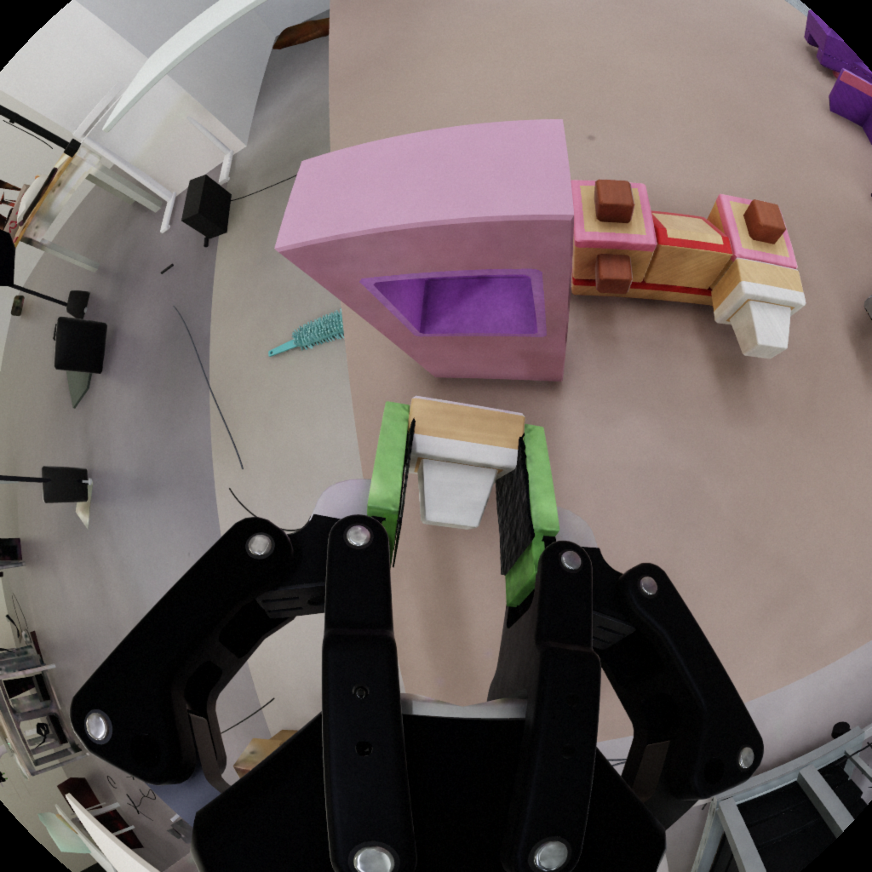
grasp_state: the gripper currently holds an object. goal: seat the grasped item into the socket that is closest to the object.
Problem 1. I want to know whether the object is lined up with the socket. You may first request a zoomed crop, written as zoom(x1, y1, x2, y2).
zoom(300, 220, 730, 650)
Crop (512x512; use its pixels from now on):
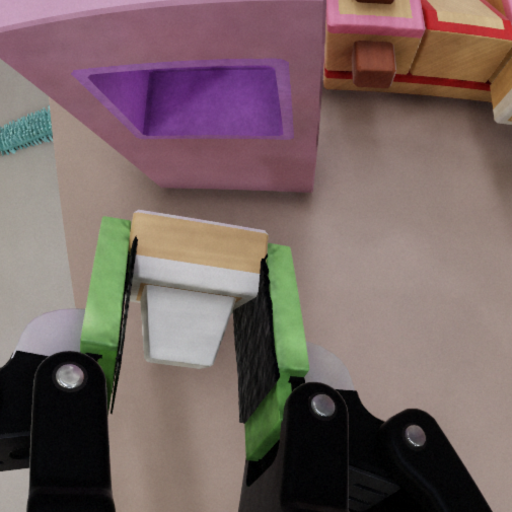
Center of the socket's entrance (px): x=196, y=106
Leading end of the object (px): x=192, y=239
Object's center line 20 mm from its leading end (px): x=182, y=316
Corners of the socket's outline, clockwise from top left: x=84, y=75, x=274, y=65, x=283, y=136, x=144, y=136
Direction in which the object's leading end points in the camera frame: [0.13, -0.95, 0.27]

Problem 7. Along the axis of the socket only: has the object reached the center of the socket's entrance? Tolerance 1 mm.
No
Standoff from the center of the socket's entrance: 0.0272 m
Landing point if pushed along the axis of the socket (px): x=199, y=138
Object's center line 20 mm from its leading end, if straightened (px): x=185, y=317

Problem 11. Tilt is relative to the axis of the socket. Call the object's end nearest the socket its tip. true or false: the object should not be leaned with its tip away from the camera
true

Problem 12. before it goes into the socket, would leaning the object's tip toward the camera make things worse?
no

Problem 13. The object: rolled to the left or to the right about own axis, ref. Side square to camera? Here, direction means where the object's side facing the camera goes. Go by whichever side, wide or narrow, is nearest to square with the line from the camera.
Right

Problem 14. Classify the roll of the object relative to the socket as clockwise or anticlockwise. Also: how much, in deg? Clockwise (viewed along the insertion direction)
Clockwise, 21°

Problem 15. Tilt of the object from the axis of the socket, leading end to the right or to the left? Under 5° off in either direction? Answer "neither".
neither

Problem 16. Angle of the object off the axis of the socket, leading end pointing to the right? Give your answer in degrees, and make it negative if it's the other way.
2

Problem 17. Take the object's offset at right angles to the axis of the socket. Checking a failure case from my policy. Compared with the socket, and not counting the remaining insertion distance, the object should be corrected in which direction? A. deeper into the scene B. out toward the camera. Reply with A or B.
B

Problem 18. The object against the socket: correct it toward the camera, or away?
toward the camera

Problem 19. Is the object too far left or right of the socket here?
right

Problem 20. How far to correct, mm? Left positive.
1.4 mm
